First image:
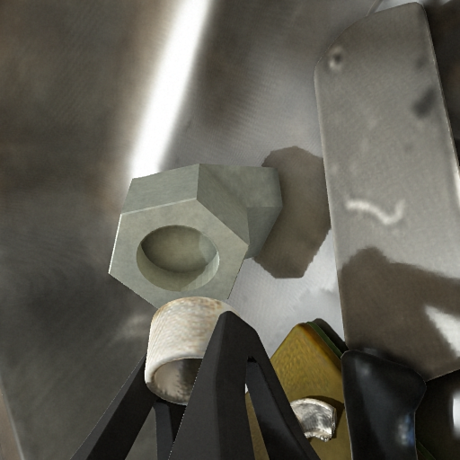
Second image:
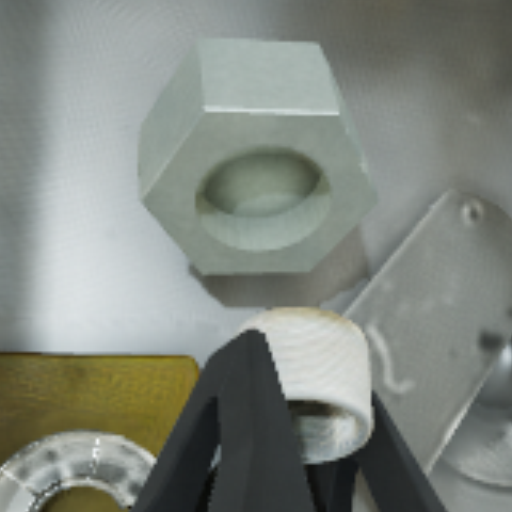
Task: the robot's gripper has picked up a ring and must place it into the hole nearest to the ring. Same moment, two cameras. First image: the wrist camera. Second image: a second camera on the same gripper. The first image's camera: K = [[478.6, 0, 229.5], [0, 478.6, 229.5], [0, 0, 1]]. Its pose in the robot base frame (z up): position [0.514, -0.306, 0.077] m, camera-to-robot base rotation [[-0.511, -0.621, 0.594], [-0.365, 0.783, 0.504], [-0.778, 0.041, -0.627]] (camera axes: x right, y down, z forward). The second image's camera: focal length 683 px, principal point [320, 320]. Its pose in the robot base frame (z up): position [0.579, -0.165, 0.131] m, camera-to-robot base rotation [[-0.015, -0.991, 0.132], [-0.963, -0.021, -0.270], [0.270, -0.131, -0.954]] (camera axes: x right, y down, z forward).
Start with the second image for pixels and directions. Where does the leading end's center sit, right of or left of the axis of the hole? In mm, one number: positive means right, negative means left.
2.4
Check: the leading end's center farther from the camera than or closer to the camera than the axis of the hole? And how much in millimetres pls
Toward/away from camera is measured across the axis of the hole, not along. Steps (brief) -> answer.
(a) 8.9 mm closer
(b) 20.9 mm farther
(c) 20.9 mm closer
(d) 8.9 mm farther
The second image: leading end at [299, 348], hole at [264, 202]
The first image: leading end at [197, 325], hole at [177, 259]
Let g be the gap along the axis, d the offset away from the second image's camera, and s the offset to the right in the second image
s ≈ 2.4 mm
In the second image it looks 31.4 mm out along the axis: 0.66 g + 0.75 d - 0.01 s = 31.4
In the first image it looks 8.7 mm across the axis (right is positive): 1.0 d - 0.07 s = 8.7
Solving: g = 37.5 mm, d = 8.9 mm
Final answer: d
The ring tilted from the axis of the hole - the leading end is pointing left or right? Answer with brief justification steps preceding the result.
Leading end at [299, 348]
20 mm back along its center line: [297, 431]
If it were straight, that would be at [313, 429]
The difference has a component of 15.8 px left
At about 5.12 px/mm, that's 15.8 / 5.12 = 3.1 mm
Its back end leans asin(3.1 / 20) = 9° that way, so its leading end points right
Final answer: right
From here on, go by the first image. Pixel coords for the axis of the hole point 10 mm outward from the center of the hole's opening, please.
[175, 276]
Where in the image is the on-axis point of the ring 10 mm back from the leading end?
[196, 351]
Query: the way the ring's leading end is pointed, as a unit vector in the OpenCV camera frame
[-0.02, -0.67, 0.74]
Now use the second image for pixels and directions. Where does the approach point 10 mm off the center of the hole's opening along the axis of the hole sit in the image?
[268, 231]
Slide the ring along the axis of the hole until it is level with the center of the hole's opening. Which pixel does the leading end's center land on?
[278, 227]
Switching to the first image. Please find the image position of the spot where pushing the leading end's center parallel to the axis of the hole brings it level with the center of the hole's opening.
[201, 256]
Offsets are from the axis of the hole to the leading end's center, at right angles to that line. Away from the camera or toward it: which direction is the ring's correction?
Away from the camera.
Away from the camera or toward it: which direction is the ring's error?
Toward the camera.
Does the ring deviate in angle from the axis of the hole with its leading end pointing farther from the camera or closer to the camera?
closer
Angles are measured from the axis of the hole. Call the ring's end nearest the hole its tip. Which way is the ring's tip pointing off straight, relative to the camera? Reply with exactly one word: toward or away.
toward
